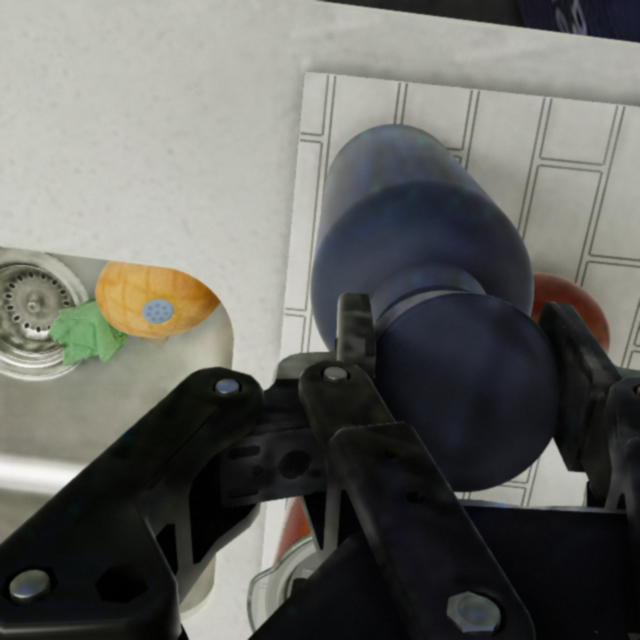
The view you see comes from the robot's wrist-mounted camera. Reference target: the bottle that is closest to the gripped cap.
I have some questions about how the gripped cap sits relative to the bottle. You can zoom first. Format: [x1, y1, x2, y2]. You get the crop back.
[270, 190, 580, 500]
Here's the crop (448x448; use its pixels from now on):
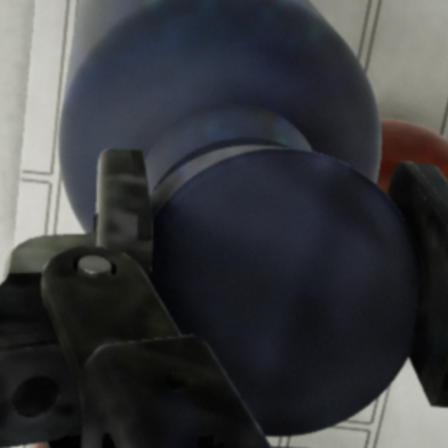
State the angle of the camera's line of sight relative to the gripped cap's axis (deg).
12°
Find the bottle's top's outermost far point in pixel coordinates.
x=265, y=316
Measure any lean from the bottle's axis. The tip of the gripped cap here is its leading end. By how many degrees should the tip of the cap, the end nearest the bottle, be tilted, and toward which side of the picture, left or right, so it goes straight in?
7° to the right
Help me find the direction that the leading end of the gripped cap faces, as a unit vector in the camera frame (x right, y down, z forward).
[0.01, -0.06, 1.00]
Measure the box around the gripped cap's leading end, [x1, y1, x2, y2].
[124, 145, 373, 392]
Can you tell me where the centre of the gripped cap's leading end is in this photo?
x=249, y=269
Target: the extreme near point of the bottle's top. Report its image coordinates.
x=215, y=141
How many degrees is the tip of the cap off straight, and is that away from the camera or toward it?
17°, away from the camera
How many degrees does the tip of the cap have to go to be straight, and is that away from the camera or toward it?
17°, toward the camera
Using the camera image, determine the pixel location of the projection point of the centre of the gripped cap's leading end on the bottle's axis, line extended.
x=251, y=267
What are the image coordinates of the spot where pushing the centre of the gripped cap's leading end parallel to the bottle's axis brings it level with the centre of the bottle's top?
x=238, y=233
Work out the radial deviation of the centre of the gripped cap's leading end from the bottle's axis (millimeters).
0.5 mm
